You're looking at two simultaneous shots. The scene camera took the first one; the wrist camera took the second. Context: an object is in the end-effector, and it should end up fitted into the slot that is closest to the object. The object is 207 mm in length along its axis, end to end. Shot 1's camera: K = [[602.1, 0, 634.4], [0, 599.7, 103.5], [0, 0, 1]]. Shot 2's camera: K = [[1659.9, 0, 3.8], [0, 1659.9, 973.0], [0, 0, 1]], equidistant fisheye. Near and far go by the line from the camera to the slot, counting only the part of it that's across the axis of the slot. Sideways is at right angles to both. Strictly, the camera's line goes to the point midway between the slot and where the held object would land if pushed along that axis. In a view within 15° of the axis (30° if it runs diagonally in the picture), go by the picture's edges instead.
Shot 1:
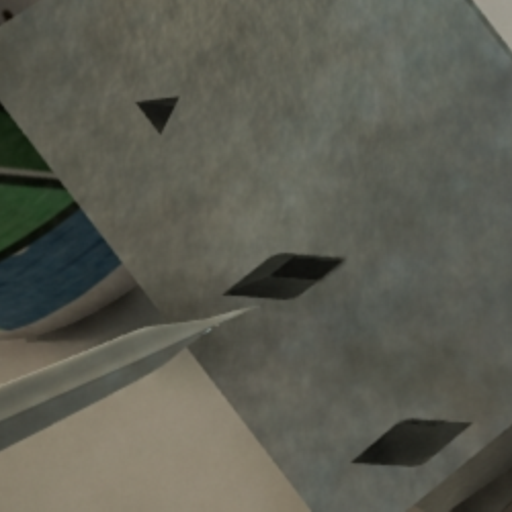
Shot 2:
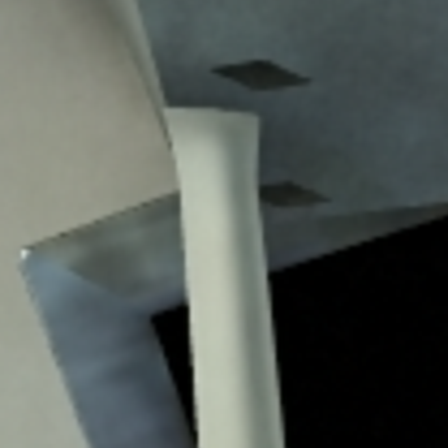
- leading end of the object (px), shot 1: (200, 324)
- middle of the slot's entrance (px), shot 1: (284, 276)
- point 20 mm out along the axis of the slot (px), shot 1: (173, 322)
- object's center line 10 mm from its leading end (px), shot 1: (132, 354)
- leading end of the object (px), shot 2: (211, 110)
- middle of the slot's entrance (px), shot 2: (261, 75)
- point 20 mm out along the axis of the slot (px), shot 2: (277, 182)
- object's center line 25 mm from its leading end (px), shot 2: (225, 249)
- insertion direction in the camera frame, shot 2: [-0.01, -0.96, 0.26]
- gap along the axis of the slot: 5.8 mm
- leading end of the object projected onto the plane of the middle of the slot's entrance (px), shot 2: (207, 80)
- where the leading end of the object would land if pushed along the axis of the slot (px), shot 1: (231, 310)

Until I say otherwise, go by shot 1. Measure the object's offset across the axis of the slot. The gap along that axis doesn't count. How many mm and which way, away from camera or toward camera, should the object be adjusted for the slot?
7.1 mm toward the camera.

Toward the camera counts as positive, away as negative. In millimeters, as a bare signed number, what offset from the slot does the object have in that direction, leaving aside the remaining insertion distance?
-7.1

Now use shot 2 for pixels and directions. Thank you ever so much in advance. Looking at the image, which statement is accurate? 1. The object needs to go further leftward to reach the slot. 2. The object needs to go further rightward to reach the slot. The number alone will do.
2

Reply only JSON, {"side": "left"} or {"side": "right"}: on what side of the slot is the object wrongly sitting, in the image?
{"side": "left"}
